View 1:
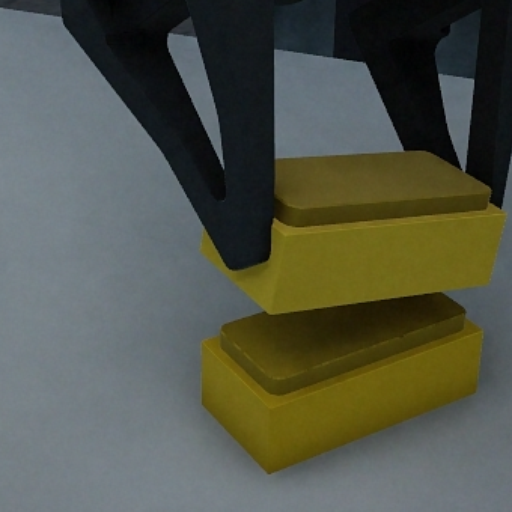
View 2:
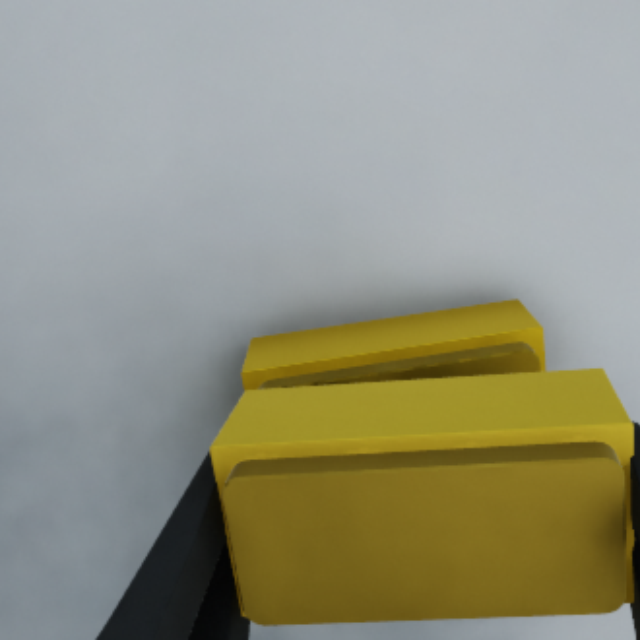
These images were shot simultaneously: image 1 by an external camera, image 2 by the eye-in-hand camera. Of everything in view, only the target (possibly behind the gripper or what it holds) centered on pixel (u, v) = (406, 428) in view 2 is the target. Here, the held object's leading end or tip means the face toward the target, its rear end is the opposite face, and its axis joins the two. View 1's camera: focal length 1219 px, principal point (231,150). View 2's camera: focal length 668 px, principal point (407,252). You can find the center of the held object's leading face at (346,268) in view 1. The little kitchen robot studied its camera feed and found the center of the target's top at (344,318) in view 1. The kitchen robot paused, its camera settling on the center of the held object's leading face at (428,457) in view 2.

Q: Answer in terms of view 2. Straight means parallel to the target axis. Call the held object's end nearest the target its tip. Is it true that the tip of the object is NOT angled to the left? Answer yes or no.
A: yes
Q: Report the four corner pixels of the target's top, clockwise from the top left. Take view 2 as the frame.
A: (250,391), (541,346), (548,463), (273,509)
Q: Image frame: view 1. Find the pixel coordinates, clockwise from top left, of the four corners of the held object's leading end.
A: (198,251), (409,230), (489,285), (269,315)
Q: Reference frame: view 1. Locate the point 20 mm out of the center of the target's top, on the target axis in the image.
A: (348,247)
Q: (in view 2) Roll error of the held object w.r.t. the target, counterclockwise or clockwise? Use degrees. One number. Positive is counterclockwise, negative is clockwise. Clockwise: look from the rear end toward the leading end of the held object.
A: -1
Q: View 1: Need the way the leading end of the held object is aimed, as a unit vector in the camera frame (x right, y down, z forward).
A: [-0.16, 0.93, 0.34]
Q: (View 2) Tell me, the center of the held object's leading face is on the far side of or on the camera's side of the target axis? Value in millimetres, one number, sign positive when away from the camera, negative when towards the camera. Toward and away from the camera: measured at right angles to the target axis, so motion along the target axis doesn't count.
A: -2.5
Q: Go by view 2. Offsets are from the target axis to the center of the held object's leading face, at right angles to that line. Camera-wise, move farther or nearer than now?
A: Farther
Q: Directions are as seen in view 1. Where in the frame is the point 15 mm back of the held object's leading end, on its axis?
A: (358,211)
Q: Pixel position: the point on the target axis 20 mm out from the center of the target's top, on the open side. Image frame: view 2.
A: (418,485)
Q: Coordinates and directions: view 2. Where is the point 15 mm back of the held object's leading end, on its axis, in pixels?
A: (425,509)
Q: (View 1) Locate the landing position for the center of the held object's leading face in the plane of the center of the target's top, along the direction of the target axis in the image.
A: (343,326)
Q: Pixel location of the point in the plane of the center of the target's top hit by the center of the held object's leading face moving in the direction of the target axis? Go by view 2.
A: (416,414)
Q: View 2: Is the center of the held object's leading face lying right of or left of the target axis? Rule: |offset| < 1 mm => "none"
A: Right
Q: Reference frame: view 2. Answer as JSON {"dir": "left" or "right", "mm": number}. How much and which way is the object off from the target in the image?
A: {"dir": "right", "mm": 2.8}
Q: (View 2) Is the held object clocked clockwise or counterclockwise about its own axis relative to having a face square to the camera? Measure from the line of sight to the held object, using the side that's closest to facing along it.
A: Counterclockwise
